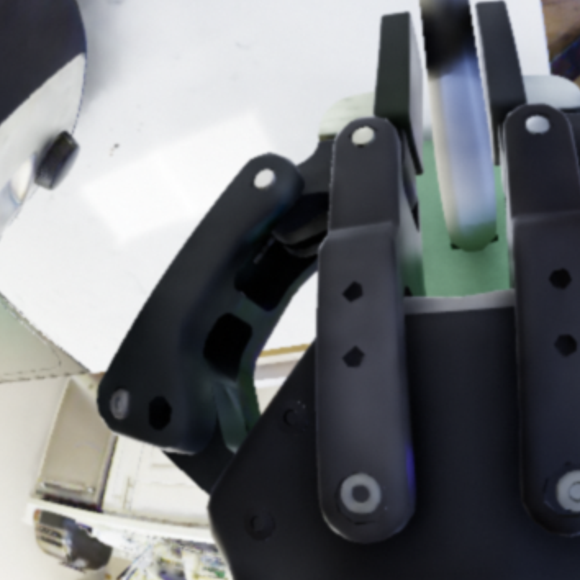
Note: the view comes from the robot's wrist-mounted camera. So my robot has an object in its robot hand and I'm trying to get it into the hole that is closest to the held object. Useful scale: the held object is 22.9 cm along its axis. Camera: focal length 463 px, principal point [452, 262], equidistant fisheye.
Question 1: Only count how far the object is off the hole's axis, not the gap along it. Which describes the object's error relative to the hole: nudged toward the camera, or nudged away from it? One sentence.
It's nudged toward the camera.

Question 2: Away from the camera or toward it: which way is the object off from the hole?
toward

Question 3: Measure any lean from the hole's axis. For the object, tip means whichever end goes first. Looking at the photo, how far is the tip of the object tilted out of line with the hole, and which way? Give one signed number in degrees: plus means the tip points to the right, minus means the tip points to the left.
-6°
